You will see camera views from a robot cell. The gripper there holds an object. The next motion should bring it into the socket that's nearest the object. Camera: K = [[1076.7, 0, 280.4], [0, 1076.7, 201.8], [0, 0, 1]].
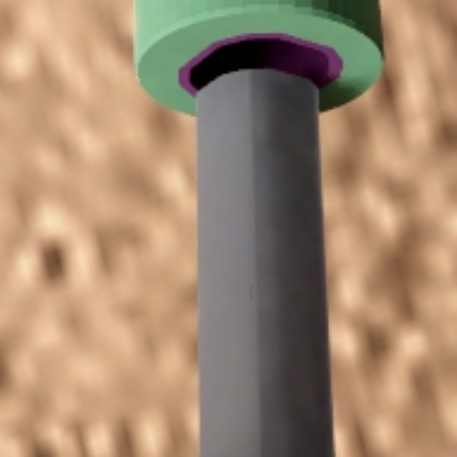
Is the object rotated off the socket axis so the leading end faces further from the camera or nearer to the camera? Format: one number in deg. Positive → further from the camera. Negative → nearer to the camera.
-1

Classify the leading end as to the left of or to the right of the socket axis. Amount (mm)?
0 mm

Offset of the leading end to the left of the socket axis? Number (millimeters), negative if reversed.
0

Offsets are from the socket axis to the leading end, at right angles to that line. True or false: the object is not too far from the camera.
False

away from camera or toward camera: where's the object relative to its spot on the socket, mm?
away from camera, 4 mm
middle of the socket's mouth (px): x=260, y=73
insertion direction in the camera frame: [-0.05, -0.94, 0.33]

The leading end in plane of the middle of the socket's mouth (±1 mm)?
yes
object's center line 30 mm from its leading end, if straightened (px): x=269, y=390
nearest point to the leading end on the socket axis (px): x=260, y=78
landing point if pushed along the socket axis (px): x=256, y=91
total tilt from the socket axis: 1°
